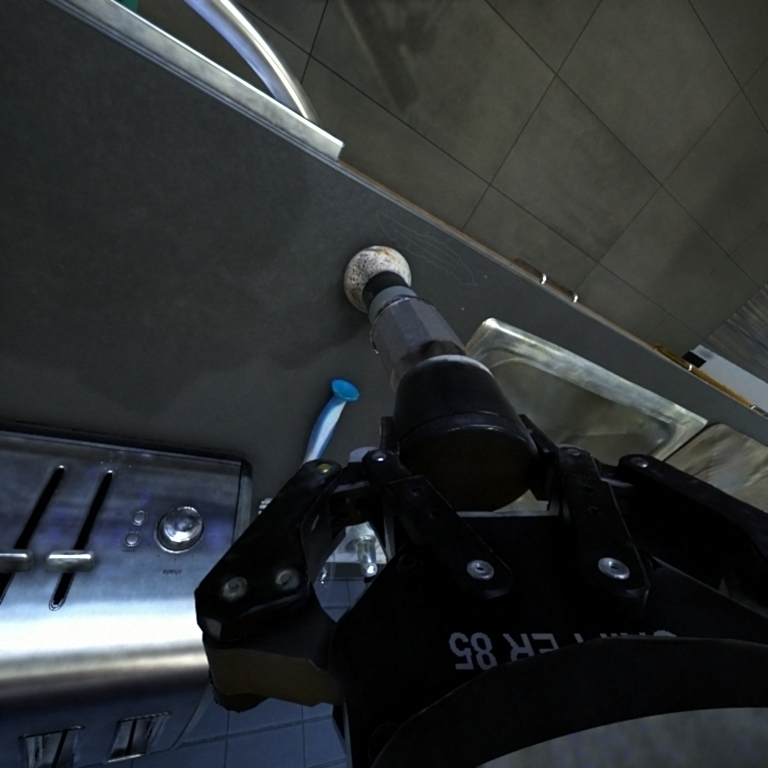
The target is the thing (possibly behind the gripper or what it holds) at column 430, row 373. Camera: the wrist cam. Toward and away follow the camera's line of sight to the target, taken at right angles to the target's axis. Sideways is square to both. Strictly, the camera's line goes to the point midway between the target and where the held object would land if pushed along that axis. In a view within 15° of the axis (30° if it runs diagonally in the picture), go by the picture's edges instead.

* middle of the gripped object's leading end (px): (444, 394)
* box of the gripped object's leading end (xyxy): [395, 353, 495, 429]
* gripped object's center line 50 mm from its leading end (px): (462, 476)
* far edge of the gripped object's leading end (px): (461, 425)
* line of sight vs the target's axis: 43°
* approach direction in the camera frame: [-0.23, -0.61, 0.76]
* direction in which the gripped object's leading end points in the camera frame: [0.00, -0.63, 0.78]
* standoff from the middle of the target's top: 0.0285 m
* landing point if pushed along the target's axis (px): (426, 362)

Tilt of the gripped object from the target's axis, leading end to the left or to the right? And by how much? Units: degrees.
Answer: right, 11°

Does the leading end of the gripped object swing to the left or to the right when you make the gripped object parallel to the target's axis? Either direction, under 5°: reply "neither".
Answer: left

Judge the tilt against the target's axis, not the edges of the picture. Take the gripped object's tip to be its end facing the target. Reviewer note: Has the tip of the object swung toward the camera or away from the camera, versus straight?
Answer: The tip has swung 6° away from the camera.

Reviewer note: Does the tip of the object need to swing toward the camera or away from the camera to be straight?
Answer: The tip needs to swing 6° toward the camera.

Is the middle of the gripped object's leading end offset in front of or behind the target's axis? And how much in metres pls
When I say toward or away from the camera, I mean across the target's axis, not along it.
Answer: in front, 0.0090 m

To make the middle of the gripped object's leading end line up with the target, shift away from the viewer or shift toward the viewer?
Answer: away
